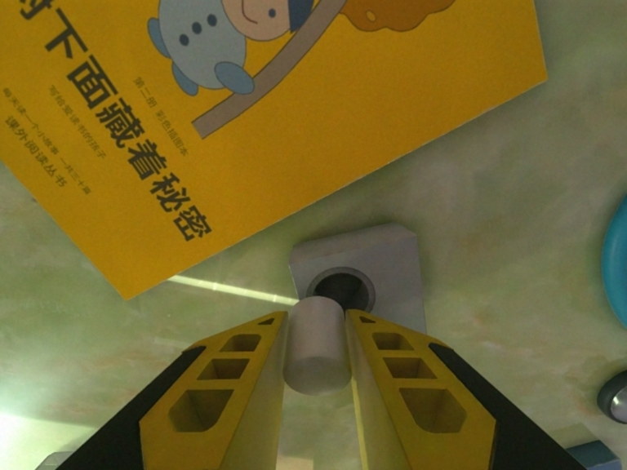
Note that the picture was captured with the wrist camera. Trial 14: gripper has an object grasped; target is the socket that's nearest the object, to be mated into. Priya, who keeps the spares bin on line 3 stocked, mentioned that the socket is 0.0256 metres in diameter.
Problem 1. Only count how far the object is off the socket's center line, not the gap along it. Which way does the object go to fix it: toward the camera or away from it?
Toward the camera, 5.8 mm.
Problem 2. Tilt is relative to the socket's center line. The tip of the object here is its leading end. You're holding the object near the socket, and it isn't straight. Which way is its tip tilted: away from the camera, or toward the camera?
toward
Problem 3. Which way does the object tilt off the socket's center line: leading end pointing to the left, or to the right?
Right
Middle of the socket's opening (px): (340, 298)
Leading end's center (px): (316, 316)
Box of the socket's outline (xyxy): [312, 272, 369, 322]
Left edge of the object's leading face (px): (290, 318)
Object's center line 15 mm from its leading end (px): (317, 348)
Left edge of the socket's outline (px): (312, 301)
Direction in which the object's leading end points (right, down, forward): [0.01, -0.47, 0.88]
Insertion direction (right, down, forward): [0.00, -0.28, 0.96]
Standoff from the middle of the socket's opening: 3.2 mm
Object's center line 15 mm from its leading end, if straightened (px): (317, 342)
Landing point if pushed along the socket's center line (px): (316, 311)
